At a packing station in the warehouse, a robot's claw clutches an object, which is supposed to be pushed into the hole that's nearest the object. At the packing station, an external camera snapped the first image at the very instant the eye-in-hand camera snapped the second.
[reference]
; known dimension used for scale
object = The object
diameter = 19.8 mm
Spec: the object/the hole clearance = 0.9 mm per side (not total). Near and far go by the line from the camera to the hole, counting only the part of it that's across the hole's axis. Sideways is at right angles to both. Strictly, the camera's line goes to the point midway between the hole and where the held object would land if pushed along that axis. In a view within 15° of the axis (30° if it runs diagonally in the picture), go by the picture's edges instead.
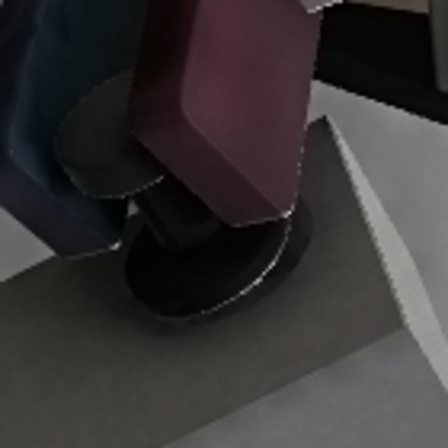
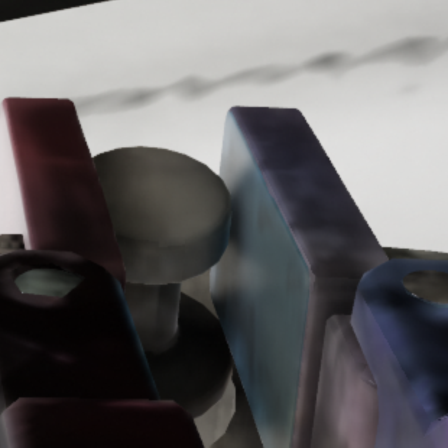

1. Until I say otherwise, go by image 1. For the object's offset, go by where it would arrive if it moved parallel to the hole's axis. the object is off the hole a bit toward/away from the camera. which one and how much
toward, 1.0 mm

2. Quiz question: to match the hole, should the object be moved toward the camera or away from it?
Away from it

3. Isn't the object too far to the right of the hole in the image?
No

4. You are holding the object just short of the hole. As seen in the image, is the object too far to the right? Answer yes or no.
No

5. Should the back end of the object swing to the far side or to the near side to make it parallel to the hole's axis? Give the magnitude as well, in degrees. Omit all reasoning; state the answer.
0.5° to the far side

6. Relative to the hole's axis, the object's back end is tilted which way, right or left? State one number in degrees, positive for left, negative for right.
0.5
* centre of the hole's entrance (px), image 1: (227, 253)
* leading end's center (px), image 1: (212, 254)
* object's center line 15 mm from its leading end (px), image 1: (148, 159)
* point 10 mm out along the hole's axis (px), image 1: (186, 191)
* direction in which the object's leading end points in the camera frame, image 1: [0.46, 0.73, 0.51]
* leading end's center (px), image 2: (133, 363)
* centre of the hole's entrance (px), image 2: (128, 387)
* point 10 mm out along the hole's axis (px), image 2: (135, 312)
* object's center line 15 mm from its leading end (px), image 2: (144, 248)
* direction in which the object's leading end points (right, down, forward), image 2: [-0.01, 0.86, 0.50]
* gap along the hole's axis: 1.7 mm
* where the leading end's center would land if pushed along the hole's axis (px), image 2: (132, 375)
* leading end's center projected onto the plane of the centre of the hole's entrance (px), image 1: (219, 264)
